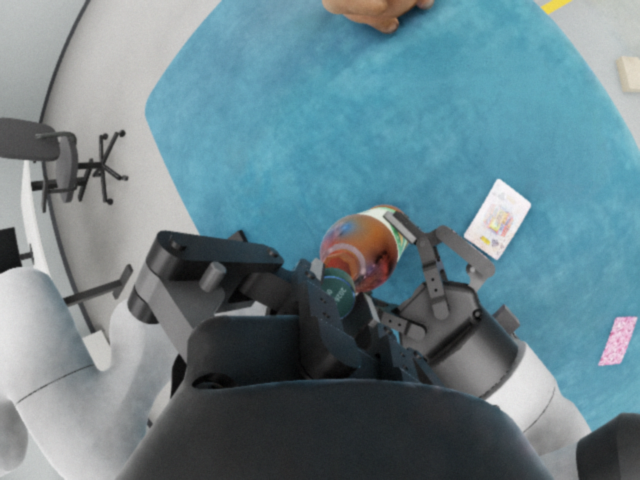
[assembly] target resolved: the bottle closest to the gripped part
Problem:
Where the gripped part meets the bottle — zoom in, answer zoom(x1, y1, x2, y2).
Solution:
zoom(270, 230, 370, 330)
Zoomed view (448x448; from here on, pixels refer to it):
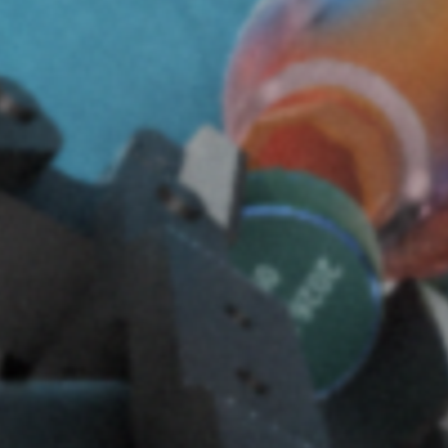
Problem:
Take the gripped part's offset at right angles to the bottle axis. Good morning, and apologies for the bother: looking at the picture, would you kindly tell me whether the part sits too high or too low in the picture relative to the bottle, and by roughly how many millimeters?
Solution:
Too low, by 6.7 mm
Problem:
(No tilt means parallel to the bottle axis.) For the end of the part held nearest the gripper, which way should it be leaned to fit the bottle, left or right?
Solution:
left
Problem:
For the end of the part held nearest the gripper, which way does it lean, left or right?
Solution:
right
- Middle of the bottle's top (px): (298, 187)
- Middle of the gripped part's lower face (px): (276, 267)
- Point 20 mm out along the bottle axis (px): (248, 230)
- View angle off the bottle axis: 26 degrees
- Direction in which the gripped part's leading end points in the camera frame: [0.08, -0.18, 0.98]
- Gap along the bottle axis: 14.9 mm
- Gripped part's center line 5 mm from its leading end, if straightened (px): (263, 280)
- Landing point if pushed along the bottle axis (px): (311, 233)
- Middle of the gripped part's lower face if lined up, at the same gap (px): (262, 219)
